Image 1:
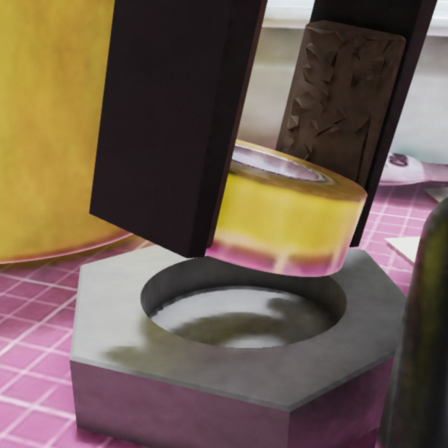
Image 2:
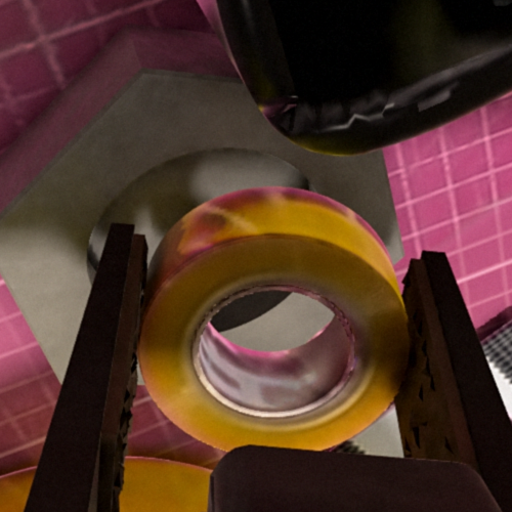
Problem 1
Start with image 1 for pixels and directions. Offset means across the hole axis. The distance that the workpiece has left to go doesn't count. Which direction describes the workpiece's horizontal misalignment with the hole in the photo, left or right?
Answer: Left
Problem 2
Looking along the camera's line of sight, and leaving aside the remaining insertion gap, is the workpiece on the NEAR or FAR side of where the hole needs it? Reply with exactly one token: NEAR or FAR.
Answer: NEAR
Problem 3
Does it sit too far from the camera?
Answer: No.
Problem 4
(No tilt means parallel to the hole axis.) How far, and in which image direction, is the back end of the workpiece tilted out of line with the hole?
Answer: 15° to the right
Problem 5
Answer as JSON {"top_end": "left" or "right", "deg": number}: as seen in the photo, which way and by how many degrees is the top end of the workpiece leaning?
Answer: {"top_end": "right", "deg": 15}
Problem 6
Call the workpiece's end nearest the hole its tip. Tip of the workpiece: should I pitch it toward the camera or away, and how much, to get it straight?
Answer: Away, 7°
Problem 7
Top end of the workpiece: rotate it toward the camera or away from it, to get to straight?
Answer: Toward
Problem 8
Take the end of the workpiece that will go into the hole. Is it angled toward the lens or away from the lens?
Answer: Toward the lens
